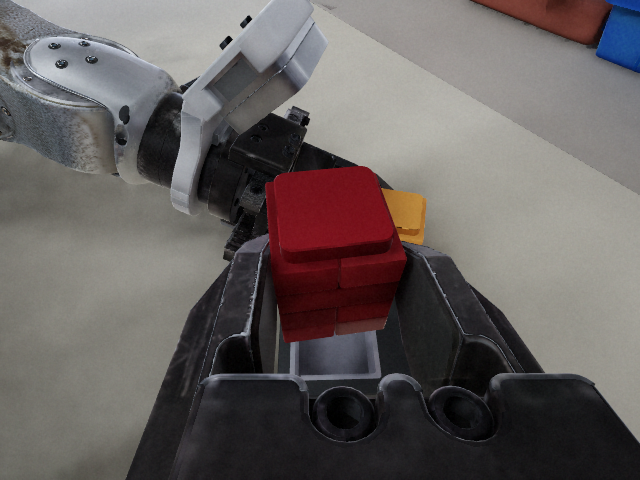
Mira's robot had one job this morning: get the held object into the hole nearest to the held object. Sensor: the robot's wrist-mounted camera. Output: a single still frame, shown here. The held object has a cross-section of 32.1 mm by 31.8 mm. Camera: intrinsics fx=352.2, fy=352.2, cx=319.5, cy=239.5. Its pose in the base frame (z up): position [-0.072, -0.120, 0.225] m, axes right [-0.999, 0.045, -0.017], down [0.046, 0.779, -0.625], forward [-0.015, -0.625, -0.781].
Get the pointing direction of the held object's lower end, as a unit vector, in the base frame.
[0.02, 0.00, -1.00]
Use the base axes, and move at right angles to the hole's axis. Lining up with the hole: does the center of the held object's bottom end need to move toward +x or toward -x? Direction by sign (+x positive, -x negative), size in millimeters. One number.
-2.9
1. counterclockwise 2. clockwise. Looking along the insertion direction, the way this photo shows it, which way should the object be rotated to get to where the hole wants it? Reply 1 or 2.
2
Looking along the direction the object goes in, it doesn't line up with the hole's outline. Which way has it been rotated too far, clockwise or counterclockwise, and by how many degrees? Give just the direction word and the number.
counterclockwise 7
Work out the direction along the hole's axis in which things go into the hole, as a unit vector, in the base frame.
[0.00, 0.00, -1.00]
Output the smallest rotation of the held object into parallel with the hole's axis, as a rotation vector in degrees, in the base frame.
[0, 1, 0]
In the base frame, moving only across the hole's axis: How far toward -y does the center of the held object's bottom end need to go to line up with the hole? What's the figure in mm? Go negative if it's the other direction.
2.4
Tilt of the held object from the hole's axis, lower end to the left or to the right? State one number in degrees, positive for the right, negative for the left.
-1
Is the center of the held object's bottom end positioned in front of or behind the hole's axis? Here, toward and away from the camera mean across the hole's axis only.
In front
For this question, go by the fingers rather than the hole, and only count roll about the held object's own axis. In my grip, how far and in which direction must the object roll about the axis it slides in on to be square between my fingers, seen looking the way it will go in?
8° clockwise
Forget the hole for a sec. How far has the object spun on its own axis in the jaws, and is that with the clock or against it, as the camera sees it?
8 degrees against the clock
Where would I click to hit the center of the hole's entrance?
(333, 336)
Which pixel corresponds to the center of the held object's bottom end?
(327, 293)
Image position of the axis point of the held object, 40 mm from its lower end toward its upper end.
(330, 212)
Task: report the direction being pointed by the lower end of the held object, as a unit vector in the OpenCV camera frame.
[0.00, 0.63, 0.78]
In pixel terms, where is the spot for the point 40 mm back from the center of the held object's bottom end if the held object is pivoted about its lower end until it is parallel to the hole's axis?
(326, 213)
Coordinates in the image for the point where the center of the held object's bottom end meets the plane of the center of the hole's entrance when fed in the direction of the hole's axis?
(327, 341)
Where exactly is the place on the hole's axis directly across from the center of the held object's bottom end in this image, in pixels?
(334, 286)
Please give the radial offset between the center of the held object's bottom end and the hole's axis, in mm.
3.7 mm
